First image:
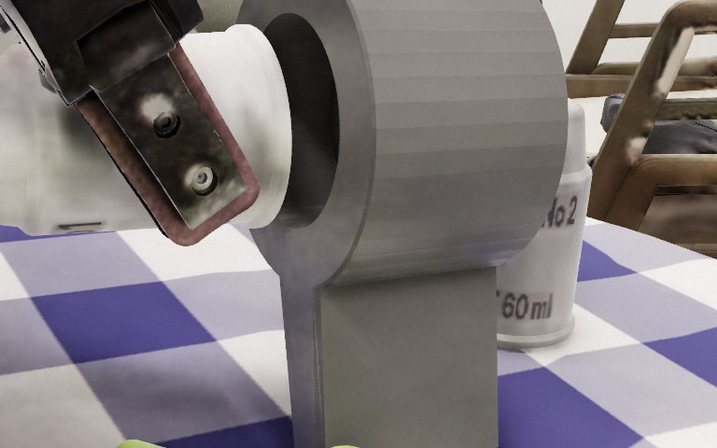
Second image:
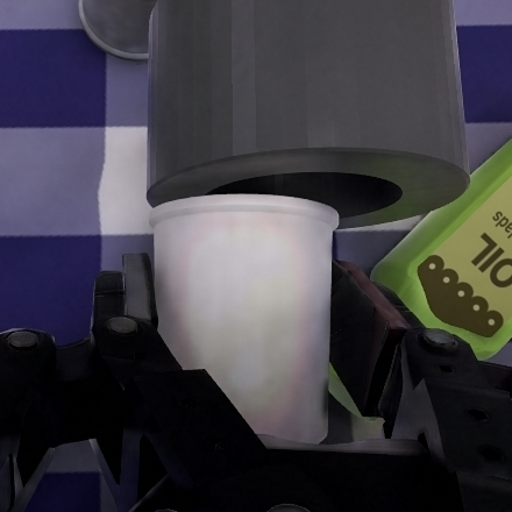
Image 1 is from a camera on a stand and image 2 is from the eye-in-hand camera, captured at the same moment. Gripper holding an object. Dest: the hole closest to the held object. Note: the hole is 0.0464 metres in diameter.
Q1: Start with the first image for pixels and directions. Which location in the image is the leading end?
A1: [251, 127]
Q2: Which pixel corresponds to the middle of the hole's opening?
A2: [289, 121]
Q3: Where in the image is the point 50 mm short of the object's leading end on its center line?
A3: [23, 141]
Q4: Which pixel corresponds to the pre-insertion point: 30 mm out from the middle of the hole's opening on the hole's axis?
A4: [155, 127]
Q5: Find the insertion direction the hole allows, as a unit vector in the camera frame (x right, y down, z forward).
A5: [0.87, -0.08, 0.48]
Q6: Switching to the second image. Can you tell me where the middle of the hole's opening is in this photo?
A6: [297, 200]
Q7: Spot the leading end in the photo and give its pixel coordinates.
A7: [241, 216]
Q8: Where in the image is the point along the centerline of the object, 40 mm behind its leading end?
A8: [239, 381]
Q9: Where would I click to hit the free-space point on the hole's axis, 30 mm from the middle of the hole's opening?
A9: [302, 325]
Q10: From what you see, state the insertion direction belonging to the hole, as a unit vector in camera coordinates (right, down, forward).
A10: [0.03, -0.98, 0.21]
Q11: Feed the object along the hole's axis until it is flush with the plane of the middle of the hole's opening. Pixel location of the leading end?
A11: [240, 204]
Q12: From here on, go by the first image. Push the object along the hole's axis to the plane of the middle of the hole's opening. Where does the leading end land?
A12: [263, 126]
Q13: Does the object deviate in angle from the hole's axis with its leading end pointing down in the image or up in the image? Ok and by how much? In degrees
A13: Up, 1°
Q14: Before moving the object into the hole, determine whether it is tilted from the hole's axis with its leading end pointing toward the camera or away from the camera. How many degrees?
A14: Toward, 1°
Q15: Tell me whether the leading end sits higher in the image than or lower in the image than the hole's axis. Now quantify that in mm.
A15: Lower, 0.8 mm
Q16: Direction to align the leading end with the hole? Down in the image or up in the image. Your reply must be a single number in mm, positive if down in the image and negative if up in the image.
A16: -0.8
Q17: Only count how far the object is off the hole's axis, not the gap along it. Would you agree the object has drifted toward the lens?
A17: No
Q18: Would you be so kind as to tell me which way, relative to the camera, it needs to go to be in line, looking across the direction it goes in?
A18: Toward the camera
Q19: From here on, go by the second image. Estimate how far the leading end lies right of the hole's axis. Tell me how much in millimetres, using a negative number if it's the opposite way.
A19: -13.6
